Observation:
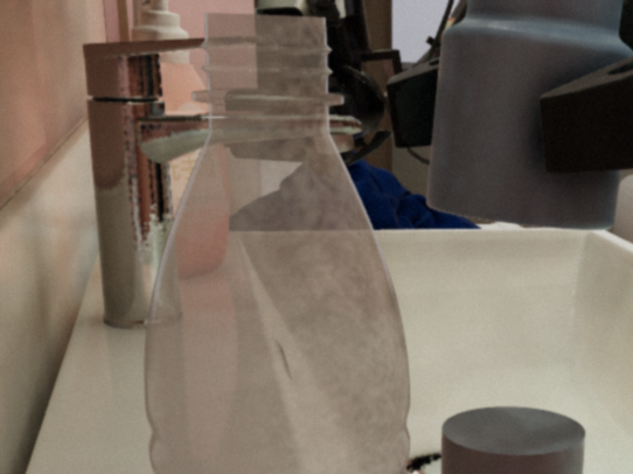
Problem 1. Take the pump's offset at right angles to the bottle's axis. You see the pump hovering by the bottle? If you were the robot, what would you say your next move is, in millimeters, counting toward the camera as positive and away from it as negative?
+3.9 mm
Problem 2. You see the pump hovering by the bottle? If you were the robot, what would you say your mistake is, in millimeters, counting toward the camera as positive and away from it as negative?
-3.9 mm
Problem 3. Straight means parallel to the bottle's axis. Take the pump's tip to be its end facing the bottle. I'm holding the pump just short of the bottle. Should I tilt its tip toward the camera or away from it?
Away from the camera.
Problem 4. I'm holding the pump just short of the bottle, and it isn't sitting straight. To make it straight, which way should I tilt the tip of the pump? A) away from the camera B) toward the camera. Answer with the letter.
A
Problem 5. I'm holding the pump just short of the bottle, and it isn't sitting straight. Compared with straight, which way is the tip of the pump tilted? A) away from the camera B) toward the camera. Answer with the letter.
B
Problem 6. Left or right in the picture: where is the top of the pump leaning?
Right
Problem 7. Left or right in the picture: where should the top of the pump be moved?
Left
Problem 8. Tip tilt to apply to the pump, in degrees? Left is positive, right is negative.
-5°
